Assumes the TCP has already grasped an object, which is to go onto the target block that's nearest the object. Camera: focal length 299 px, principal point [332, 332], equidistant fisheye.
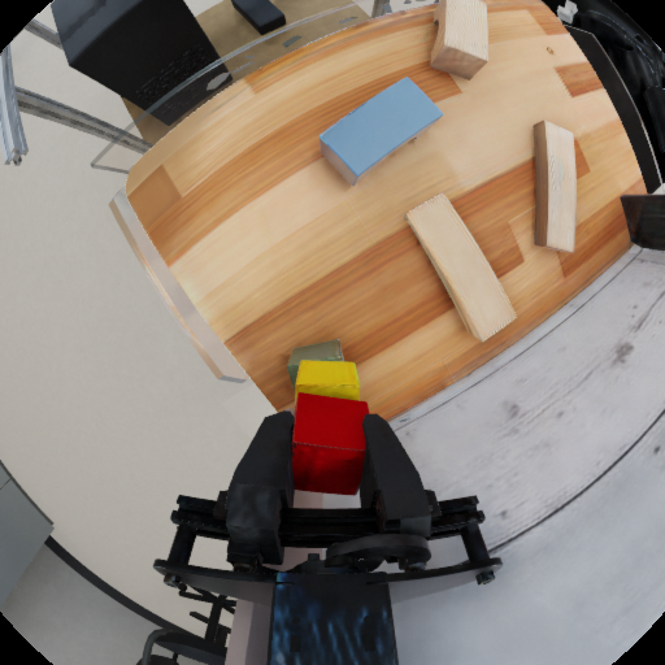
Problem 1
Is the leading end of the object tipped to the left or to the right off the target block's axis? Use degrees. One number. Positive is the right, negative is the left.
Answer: 0

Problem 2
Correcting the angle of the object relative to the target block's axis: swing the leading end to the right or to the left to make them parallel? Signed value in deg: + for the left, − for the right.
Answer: 0

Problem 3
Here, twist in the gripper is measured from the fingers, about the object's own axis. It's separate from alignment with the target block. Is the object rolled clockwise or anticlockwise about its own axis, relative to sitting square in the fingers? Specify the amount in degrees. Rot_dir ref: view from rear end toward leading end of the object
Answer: 10° clockwise

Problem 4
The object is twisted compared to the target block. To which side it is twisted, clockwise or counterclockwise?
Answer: Clockwise

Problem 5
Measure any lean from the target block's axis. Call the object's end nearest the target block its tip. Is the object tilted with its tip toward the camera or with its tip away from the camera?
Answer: It's tilted 8° with its tip toward the camera.

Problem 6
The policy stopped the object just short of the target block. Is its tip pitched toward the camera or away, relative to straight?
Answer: Its tip is pitched toward the camera.

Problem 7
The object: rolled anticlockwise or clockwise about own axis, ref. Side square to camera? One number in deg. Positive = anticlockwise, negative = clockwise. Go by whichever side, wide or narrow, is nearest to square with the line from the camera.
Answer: -11
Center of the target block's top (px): [326, 413]
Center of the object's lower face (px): [326, 421]
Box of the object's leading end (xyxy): [290, 391, 367, 446]
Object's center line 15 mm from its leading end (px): [327, 446]
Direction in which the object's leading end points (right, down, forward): [-0.02, -0.42, 0.91]
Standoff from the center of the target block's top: 6.1 mm
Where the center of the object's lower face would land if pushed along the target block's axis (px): [326, 414]
